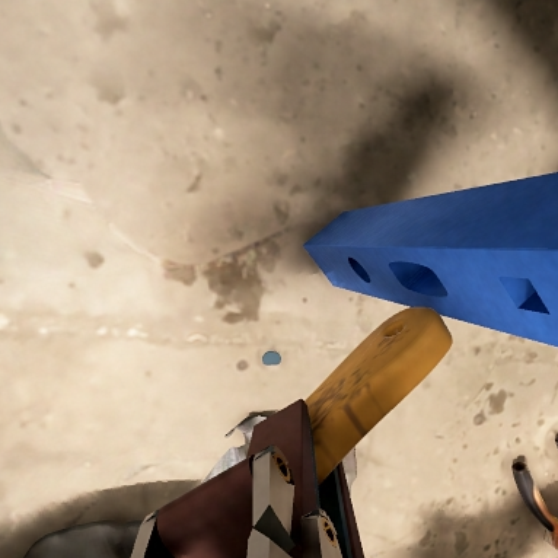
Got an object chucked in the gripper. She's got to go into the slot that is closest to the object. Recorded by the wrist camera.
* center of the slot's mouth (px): (415,278)
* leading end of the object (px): (428,320)
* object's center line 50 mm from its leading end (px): (349,400)
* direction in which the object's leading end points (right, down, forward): [0.70, -0.58, 0.42]
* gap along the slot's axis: 6.3 mm
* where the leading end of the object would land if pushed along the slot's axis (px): (439,310)
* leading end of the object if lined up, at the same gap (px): (404,288)
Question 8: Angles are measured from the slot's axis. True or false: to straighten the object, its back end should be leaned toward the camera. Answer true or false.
false
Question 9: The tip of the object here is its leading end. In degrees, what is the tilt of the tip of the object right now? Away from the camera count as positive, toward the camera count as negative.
+16°
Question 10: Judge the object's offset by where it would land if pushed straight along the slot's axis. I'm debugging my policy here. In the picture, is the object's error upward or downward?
Downward
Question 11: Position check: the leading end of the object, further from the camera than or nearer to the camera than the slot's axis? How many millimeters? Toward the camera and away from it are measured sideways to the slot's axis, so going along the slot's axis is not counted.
further, 6.0 mm
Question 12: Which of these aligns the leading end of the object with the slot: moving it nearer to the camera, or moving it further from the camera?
nearer
